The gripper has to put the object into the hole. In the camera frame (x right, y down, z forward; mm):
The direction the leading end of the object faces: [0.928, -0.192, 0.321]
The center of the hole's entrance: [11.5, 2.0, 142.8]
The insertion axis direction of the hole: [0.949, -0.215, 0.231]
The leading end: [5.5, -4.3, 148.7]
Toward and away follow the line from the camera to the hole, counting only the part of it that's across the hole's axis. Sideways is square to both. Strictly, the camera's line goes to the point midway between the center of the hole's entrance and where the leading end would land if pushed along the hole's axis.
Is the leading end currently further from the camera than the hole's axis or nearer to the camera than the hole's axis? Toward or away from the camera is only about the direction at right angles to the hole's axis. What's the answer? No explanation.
Further
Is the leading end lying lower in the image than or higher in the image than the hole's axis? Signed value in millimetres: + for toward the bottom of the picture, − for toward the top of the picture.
-7.5
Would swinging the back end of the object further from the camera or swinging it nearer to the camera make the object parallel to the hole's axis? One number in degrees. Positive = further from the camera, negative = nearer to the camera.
5
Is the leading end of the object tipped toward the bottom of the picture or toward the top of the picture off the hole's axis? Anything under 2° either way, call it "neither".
neither
